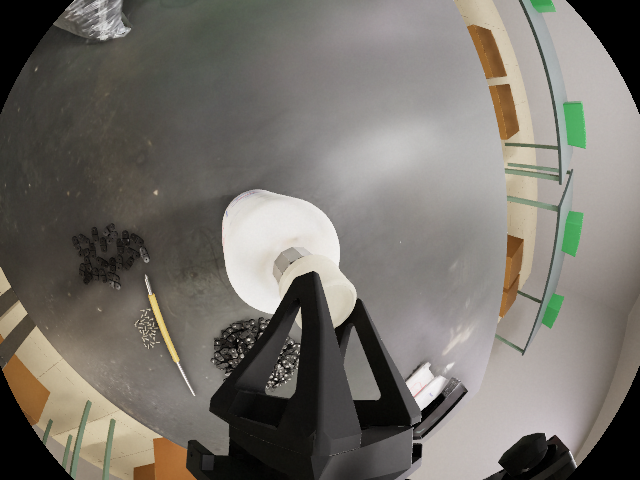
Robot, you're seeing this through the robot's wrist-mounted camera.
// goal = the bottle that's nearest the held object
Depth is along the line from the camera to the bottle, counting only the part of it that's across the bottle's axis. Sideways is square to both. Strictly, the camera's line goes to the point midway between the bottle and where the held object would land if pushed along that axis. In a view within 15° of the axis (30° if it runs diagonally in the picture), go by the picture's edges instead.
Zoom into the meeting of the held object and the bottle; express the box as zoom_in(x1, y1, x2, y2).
zoom_in(250, 240, 350, 340)
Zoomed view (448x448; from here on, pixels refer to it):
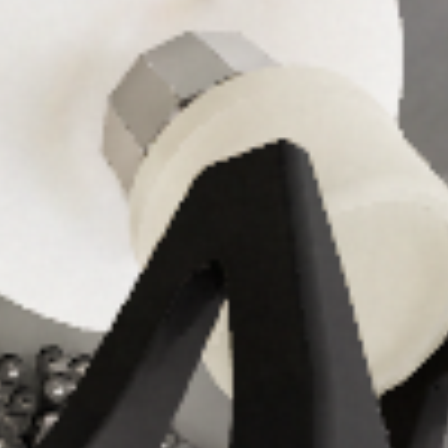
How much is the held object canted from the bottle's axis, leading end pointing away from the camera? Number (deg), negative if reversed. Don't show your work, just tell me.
-8
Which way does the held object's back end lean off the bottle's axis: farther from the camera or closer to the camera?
farther
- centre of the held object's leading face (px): [265, 195]
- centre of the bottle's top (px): [247, 181]
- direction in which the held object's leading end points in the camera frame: [-0.43, -0.40, 0.81]
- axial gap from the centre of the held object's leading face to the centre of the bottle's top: 5.9 mm
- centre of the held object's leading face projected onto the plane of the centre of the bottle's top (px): [249, 178]
